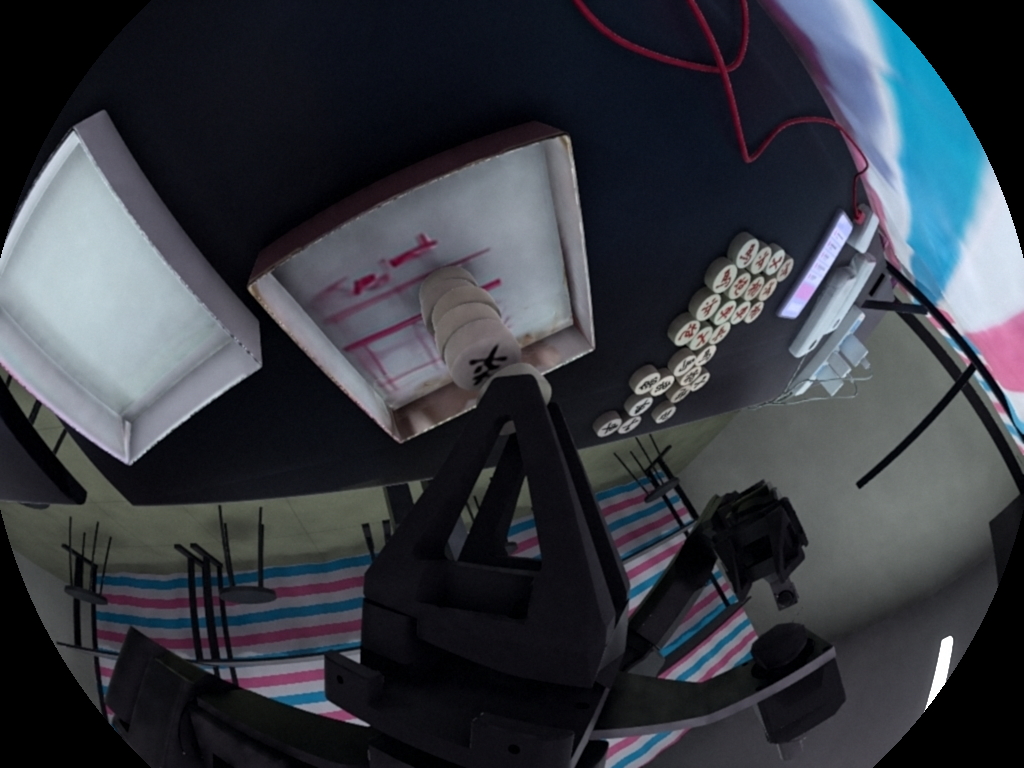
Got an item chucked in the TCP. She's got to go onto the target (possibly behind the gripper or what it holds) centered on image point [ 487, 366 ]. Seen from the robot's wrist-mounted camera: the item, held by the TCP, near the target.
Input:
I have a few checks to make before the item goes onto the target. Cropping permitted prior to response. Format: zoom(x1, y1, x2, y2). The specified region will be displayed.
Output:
zoom(440, 290, 610, 460)
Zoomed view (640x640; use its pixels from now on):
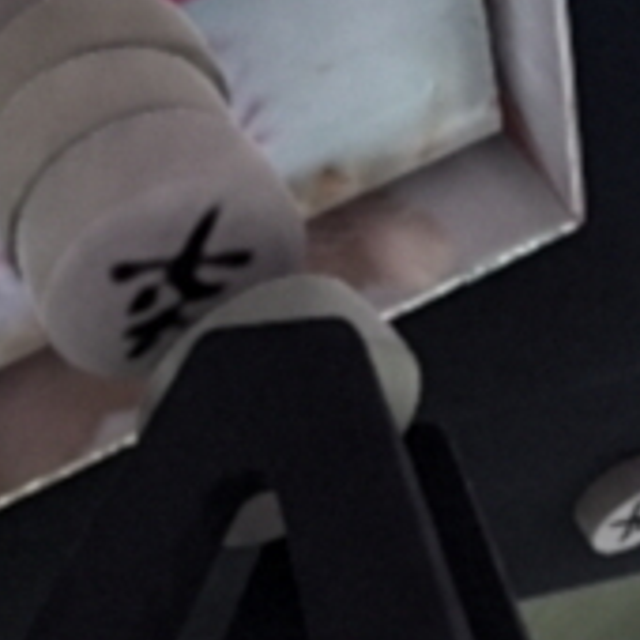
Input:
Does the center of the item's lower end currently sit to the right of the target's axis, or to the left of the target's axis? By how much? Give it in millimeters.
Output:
Right, 2.2 mm
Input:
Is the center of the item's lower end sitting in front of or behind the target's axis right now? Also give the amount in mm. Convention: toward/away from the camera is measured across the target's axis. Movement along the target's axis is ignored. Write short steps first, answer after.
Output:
Leading end at (249, 377), target at (179, 287)
Gap along the axis ≈ 4.9 mm
Pushed straight on, it lands at (231, 341)
Its miss has a component of 71.2 px away from the viewer
Scale that way ≈ 6.51 px/mm
Offset = 71.2 / 6.51 = 10.9 mm
Answer: Behind, 10.9 mm
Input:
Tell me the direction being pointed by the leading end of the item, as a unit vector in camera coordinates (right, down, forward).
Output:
[-0.54, -0.64, 0.54]
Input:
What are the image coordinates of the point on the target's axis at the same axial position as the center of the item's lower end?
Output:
(197, 325)
